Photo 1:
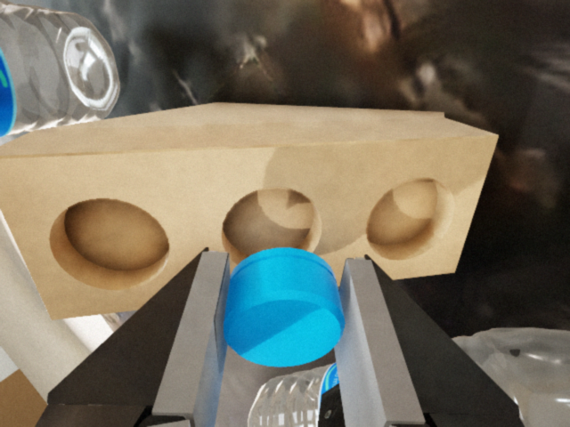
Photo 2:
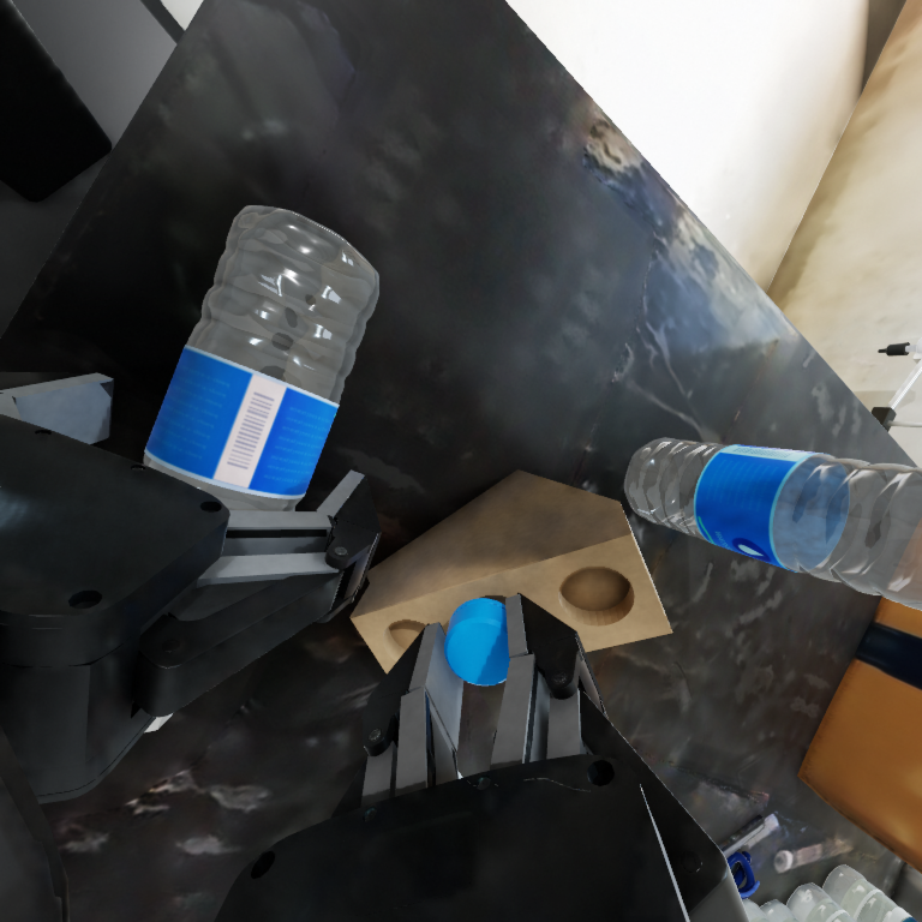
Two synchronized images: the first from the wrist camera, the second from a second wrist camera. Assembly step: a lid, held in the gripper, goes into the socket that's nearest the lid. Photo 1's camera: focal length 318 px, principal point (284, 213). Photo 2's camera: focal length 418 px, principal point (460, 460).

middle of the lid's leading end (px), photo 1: (282, 286)
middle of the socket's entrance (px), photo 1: (272, 233)
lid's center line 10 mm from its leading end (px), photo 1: (283, 317)
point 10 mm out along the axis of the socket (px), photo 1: (278, 252)
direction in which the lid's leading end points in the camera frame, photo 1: [-0.05, -0.58, 0.82]
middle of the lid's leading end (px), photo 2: (484, 630)
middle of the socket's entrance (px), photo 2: (497, 622)
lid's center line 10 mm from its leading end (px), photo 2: (482, 645)
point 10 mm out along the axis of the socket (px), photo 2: (495, 639)
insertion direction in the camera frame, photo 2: [0.18, -0.36, 0.92]
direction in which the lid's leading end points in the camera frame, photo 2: [0.12, -0.19, 0.97]
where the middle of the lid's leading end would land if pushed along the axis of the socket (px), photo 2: (488, 607)
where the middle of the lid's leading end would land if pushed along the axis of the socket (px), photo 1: (274, 257)
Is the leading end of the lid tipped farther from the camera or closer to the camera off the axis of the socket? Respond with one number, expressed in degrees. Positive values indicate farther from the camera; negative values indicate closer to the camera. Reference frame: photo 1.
-6
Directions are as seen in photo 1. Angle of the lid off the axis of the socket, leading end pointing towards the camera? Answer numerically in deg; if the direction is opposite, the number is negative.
6
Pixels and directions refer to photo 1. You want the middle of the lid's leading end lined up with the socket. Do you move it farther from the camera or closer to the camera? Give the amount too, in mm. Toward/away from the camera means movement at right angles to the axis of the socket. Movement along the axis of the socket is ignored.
8.9 mm closer
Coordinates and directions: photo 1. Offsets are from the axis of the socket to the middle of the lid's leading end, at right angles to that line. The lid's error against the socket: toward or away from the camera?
Away
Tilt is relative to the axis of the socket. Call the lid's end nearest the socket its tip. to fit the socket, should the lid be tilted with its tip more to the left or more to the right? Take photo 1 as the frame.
left
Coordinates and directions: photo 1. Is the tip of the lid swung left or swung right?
It's swung right.
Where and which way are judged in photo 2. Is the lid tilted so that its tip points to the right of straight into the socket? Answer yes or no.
no
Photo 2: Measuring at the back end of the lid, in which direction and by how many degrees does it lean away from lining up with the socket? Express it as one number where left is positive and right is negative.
-2°
